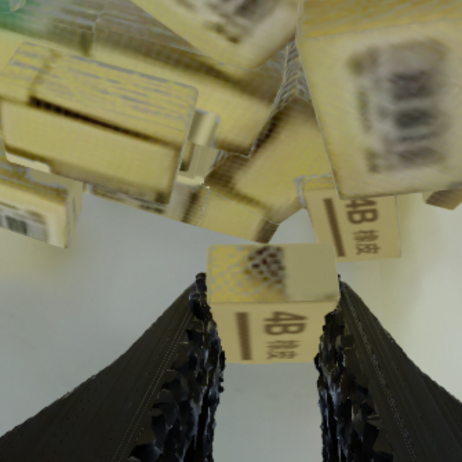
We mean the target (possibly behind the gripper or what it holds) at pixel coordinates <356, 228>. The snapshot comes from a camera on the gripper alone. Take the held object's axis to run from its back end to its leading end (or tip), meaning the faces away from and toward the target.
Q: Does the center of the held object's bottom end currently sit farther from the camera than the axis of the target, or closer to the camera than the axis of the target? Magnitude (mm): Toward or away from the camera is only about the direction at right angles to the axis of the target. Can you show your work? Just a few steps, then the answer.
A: Leading end at (270, 284), target at (356, 228)
Gap along the axis ≈ 13.9 mm
Pushed straight on, it lands at (275, 224)
Its miss has a component of 0.9 px closer to the camera
Scale that way ≈ 2.77 px/mm
Offset = 0.9 / 2.77 = 0.3 mm
Answer: closer, 0.3 mm
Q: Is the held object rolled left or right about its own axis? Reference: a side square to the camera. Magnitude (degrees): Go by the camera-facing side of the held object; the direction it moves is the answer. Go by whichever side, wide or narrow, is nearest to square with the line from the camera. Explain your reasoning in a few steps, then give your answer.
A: Across its leading end, its midline runs from (214, 285) to (325, 282)
Square to the camera, that would run from (214, 285) to (325, 281)
So it's rolled about 1° right
Answer: right, 1°
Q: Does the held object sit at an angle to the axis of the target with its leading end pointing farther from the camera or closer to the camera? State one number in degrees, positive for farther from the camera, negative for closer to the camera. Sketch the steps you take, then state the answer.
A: If it were straight, the held object would be seen about 62° from end-on
It's seen about 64° from end-on
Its back end leans 64 - 62 = 2° farther from the camera, so its leading end points closer to the camera
Answer: -2
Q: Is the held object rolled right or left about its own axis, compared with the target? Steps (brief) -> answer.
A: Across its leading end, its midline runs from (214, 285) to (325, 282)
Matched to the target, that would run from (217, 290) to (325, 276)
So it's rolled about 14° right
Answer: right
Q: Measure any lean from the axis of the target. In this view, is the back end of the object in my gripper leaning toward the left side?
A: No
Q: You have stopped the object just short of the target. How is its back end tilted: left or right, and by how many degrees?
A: Right, 6°
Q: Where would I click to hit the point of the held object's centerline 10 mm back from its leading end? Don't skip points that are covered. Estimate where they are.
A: (272, 333)
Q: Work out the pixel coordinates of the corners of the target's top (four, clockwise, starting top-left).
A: (298, 190), (397, 181), (403, 259), (322, 265)
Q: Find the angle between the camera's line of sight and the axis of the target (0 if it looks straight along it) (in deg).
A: 55°
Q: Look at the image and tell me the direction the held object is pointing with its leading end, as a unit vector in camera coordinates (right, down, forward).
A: [-0.06, -0.75, 0.66]
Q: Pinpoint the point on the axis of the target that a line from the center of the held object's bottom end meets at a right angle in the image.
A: (357, 288)
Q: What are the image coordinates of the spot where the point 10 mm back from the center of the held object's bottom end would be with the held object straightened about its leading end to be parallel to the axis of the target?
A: (265, 332)
